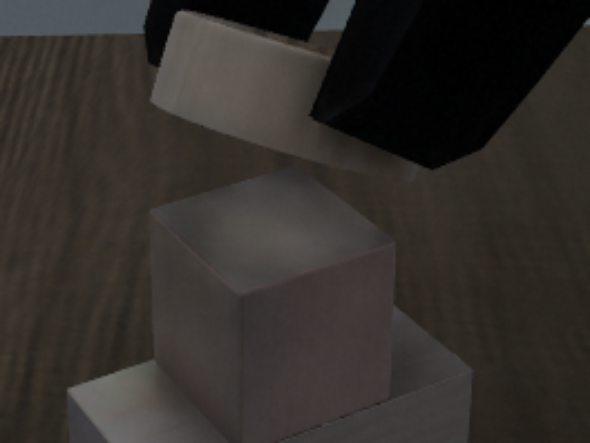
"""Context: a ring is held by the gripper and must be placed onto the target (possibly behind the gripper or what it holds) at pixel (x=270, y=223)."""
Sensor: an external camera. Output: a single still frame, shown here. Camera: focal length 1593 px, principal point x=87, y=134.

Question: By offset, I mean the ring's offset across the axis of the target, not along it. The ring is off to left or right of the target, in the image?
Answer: Right

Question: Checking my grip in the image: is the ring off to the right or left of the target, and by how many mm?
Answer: Right, 2 mm

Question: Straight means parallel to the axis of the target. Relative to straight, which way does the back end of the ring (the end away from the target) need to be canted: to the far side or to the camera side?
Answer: Camera side

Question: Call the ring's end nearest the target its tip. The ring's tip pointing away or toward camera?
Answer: toward

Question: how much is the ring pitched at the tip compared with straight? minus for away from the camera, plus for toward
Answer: +23°

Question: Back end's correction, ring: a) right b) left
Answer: b

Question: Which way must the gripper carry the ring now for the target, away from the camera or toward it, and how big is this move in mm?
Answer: Away from the camera, 1 mm.

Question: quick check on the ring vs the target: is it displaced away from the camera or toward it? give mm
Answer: toward the camera, 1 mm

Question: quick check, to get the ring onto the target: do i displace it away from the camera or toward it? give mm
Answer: away from the camera, 1 mm
